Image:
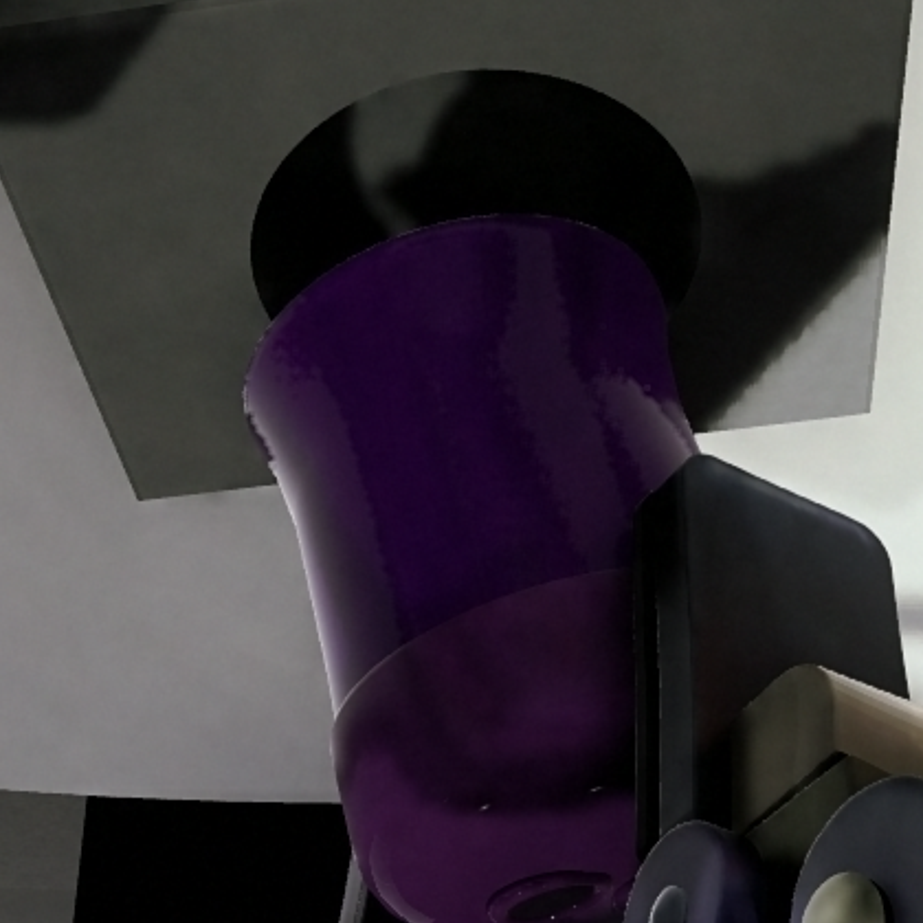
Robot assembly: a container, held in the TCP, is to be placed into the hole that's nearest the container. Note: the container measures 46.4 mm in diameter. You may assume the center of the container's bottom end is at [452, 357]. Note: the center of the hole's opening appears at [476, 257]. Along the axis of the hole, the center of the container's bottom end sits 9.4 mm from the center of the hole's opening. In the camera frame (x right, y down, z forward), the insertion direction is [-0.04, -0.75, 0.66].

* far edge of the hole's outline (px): [487, 410]
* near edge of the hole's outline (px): [462, 70]
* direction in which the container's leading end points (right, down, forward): [-0.24, -0.81, 0.54]
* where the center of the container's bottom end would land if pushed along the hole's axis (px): [448, 297]
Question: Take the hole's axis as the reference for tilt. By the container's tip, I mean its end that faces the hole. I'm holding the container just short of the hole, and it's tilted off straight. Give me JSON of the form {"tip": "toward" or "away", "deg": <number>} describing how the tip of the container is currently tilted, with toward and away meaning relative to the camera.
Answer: {"tip": "toward", "deg": 9}
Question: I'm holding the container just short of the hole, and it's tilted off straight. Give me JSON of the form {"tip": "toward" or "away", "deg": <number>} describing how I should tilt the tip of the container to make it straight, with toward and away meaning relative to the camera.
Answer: {"tip": "away", "deg": 9}
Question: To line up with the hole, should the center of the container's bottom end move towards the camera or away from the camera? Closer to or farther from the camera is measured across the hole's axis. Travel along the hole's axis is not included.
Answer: towards
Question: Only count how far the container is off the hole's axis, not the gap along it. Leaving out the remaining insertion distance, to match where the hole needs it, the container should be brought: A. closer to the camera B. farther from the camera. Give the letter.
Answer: A
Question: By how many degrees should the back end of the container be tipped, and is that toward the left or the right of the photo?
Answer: 11°, toward the left.
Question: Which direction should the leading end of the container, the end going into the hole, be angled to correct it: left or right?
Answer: right
